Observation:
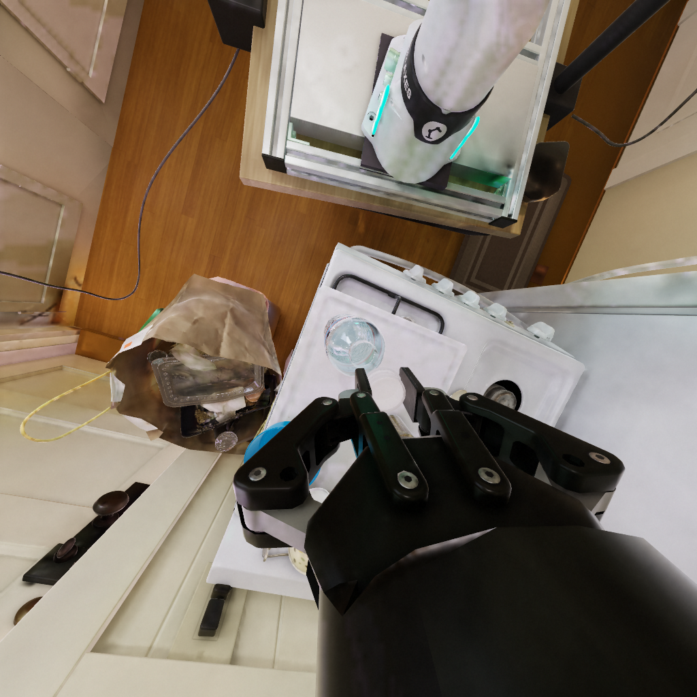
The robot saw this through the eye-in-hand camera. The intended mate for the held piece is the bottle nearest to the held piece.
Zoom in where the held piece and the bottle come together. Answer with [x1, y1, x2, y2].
[320, 330, 430, 440]
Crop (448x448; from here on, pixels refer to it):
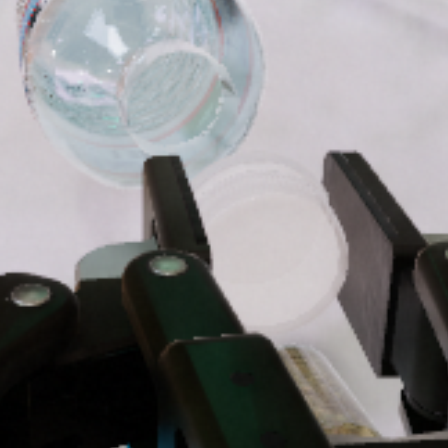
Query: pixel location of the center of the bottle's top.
(183, 108)
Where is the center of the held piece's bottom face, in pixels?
(252, 225)
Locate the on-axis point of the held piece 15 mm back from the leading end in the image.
(269, 268)
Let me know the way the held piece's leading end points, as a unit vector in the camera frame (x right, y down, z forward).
[-0.05, -0.32, 0.95]
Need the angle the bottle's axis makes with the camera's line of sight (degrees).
16 deg
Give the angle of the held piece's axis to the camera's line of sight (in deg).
29 deg
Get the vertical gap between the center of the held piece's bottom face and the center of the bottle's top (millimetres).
36 mm
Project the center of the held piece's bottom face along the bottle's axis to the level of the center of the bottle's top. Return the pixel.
(207, 172)
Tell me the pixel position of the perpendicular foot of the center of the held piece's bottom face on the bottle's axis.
(223, 149)
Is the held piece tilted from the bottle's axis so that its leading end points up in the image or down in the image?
up
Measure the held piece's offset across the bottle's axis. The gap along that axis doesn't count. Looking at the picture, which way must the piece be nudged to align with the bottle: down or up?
Up
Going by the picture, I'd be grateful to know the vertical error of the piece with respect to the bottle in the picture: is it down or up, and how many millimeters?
Down, 14 mm
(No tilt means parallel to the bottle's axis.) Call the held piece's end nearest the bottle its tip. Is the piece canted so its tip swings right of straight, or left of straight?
Right
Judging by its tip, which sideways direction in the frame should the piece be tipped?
Left
